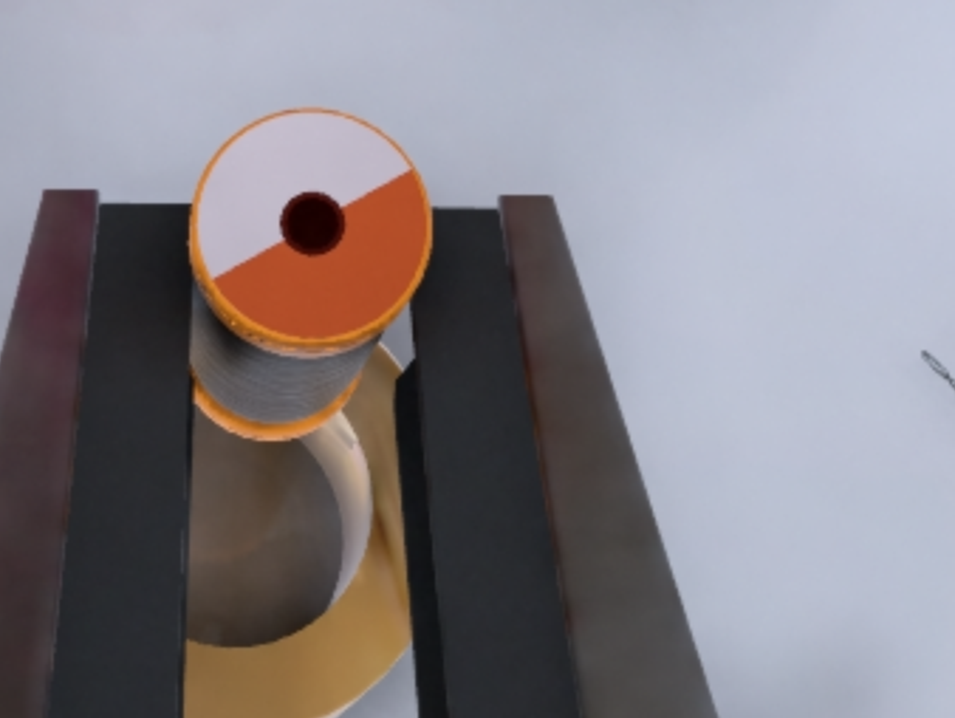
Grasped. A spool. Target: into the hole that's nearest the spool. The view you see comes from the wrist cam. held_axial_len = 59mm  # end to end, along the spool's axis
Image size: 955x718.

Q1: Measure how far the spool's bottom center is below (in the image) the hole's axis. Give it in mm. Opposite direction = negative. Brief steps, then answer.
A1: Bottom at [271, 348], hole at [230, 497]
Gap along the axis ≈ 10.2 mm
Pushed straight in, it lands at [259, 374]
Its miss has a component of 124.6 px up in the image
Scale that way ≈ 10.08 px/mm
Offset = 124.6 / 10.08 = 12.4 mm
Final answer: -12.4
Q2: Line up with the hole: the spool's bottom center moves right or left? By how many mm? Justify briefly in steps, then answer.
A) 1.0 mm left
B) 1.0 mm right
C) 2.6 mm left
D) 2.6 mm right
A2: Bottom at [271, 348], hole at [230, 497]
Gap along the axis ≈ 10.2 mm
Pushed straight in, it lands at [259, 374]
Its miss has a component of 26.4 px right
Scale that way ≈ 10.15 px/mm
Offset = 26.4 / 10.15 = 2.6 mm
Final answer: C
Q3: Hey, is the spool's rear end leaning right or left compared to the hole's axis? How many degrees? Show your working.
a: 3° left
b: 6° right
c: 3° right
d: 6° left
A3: Bottom at [271, 348]
50 mm back along its center line: [305, 246]
If it were straight, that would be at [343, 184]
The difference has a component of 36.7 px left
At about 13.08 px/mm, that's 36.7 / 13.08 = 2.8 mm
Its rear end leans asin(2.8 / 50) = 3° that way, so its bottom points right
Final answer: a
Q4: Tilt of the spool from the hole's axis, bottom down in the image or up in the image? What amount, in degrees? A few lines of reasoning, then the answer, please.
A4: Bottom at [271, 348]
50 mm back along its center line: [305, 246]
If it were straight, that would be at [343, 184]
The difference has a component of 62.0 px down in the image
At about 12.6 px/mm, that's 62.0 / 12.6 = 4.9 mm
Its rear end leans asin(4.9 / 50) = 6° that way, so its bottom points up in the image
Final answer: 6° up
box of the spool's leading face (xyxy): [178, 257, 362, 441]
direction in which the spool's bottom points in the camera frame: [-0.10, 0.28, 0.96]
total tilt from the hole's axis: 7°
